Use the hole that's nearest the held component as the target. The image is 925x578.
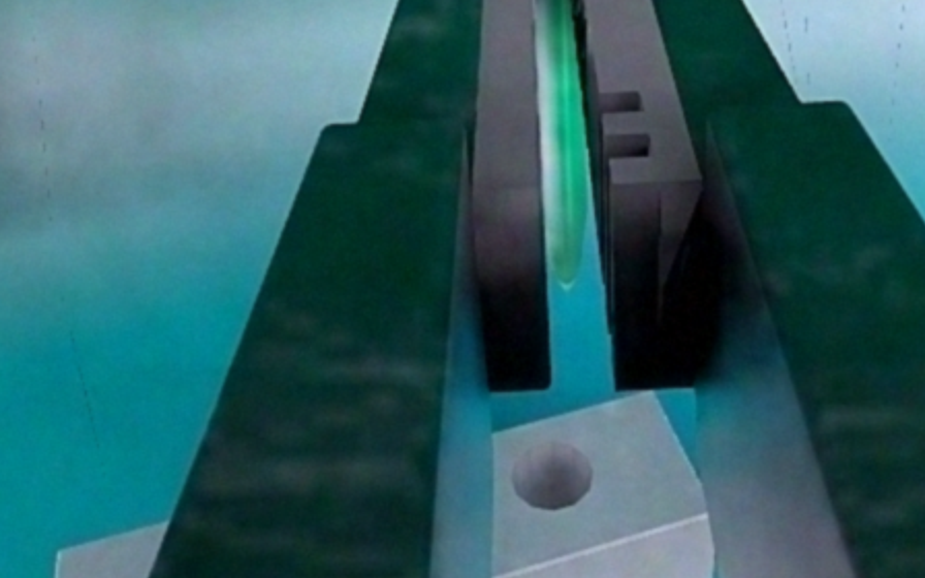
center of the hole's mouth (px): (552, 475)
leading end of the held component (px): (567, 294)
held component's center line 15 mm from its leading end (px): (562, 159)
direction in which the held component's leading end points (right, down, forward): [0.04, 0.94, 0.35]
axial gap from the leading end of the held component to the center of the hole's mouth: 28.2 mm
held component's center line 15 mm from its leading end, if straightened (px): (562, 174)
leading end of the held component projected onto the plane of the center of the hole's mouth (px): (575, 478)
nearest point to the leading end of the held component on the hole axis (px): (540, 291)
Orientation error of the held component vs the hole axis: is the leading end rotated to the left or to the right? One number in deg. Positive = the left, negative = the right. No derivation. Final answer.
0
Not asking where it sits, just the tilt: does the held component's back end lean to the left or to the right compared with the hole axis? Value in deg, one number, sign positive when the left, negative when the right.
0
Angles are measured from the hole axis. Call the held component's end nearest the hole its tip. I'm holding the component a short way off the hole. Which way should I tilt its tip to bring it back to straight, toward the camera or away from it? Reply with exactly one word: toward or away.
away
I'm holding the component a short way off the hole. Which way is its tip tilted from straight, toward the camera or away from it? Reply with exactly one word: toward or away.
toward
